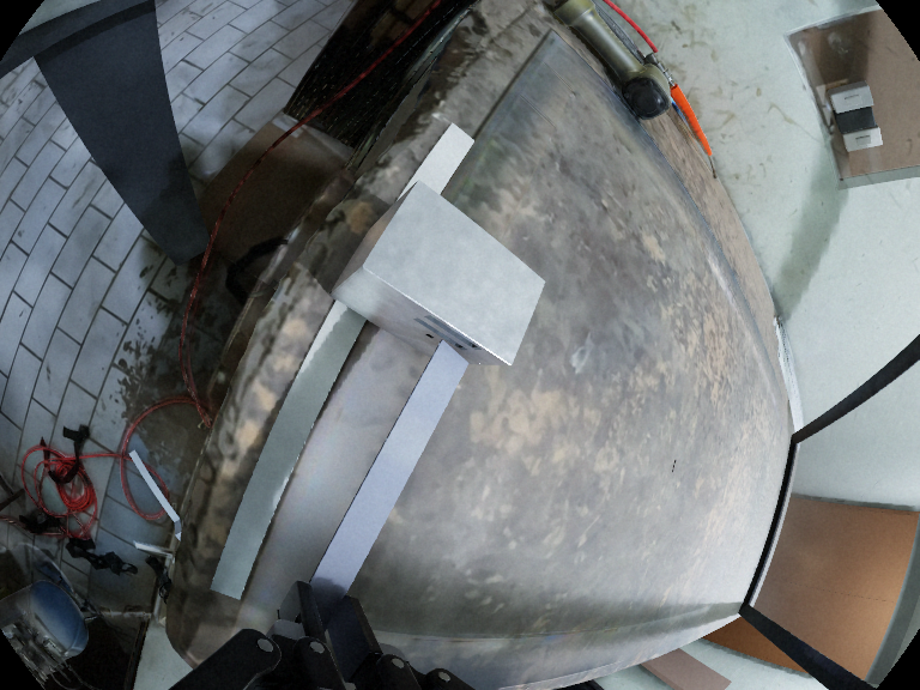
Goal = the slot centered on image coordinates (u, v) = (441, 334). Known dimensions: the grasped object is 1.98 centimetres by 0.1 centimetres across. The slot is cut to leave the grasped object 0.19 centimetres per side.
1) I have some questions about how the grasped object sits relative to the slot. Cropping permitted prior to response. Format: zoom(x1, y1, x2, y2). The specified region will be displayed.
zoom(340, 280, 560, 500)
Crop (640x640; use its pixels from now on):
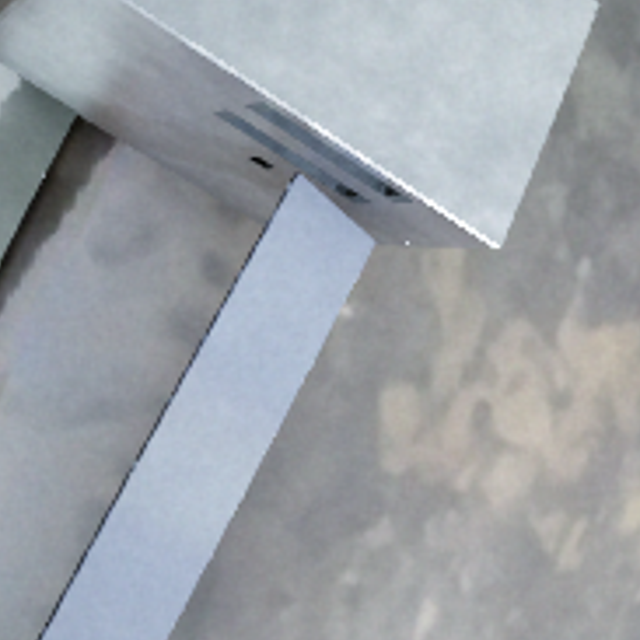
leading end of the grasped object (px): (336, 208)
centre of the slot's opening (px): (294, 159)
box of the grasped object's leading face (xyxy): [295, 172, 375, 241]
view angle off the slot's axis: 74 degrees
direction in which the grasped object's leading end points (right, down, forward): [0.44, -0.82, 0.35]
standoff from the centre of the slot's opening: 2.7 mm
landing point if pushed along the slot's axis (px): (343, 193)
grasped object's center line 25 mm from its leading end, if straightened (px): (268, 352)
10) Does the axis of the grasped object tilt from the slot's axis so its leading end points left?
no
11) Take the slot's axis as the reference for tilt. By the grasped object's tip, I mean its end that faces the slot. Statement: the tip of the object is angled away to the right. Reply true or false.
true
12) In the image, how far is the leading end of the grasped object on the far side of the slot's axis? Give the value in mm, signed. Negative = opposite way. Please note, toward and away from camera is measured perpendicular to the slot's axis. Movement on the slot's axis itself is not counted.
5.5
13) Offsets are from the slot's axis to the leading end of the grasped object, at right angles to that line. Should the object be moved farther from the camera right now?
No
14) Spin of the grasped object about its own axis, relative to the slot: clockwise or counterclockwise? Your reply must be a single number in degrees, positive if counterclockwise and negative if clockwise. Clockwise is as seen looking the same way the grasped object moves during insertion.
-12
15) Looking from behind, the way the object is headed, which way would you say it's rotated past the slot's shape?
Clockwise.
